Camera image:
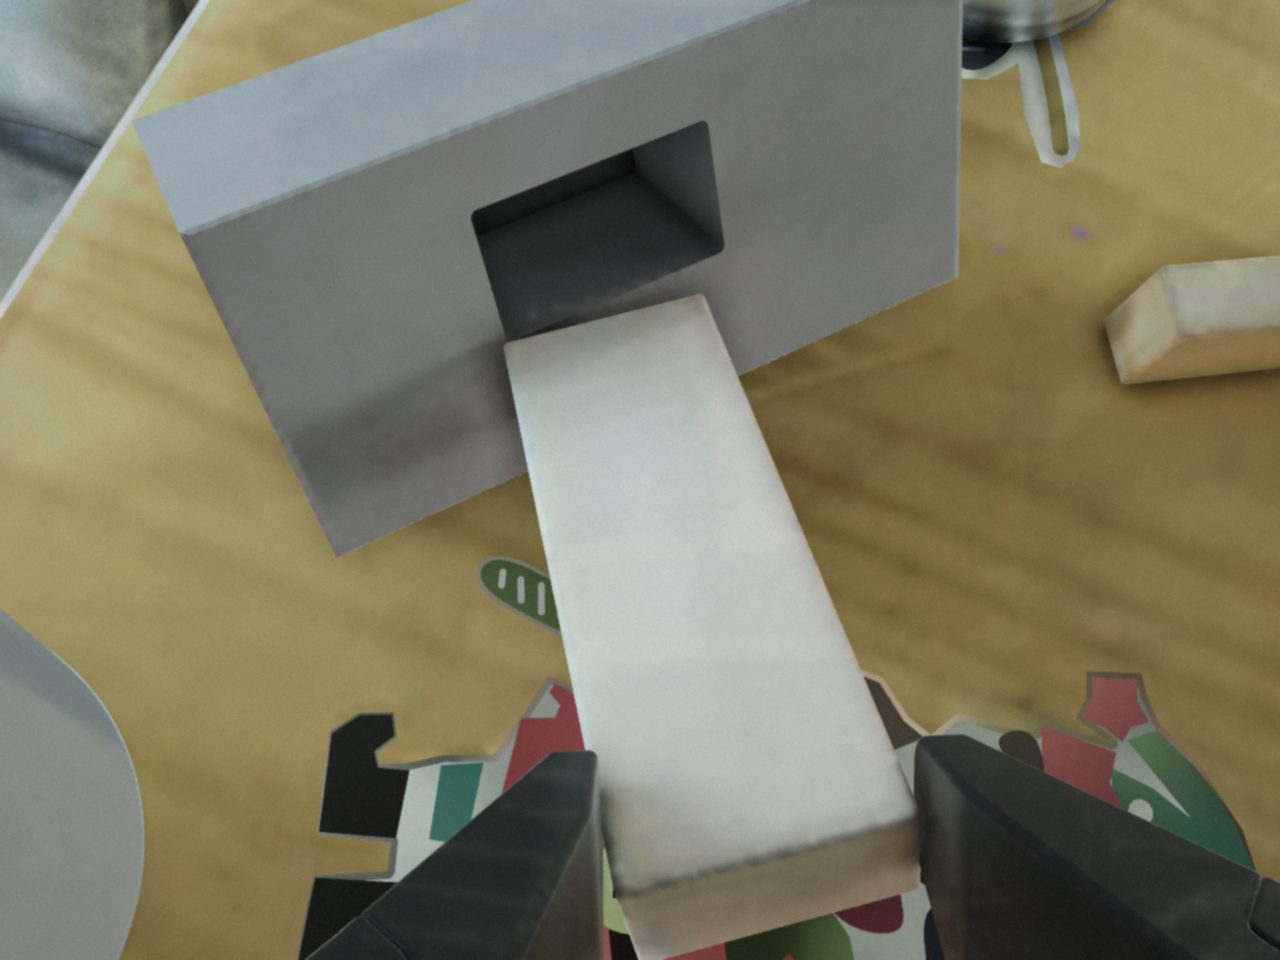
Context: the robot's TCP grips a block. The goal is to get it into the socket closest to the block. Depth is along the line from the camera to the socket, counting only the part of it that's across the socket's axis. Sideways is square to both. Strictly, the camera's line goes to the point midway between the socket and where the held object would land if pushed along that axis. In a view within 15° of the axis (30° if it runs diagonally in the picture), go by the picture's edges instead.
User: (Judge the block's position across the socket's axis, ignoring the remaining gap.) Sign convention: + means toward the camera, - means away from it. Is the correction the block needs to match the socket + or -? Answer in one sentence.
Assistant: The correction is +.
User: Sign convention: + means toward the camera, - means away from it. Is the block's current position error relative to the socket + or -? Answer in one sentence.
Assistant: The error is -.
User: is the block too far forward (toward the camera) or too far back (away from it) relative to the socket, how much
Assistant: too far back, 11 mm
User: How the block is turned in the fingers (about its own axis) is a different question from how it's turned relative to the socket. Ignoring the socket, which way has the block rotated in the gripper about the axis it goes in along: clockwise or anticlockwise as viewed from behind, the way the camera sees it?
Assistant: anticlockwise
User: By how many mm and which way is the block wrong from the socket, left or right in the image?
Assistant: 10 mm left
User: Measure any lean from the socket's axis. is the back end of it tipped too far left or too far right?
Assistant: left
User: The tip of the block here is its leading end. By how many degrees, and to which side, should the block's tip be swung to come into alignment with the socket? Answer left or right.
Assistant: 14 degrees, left
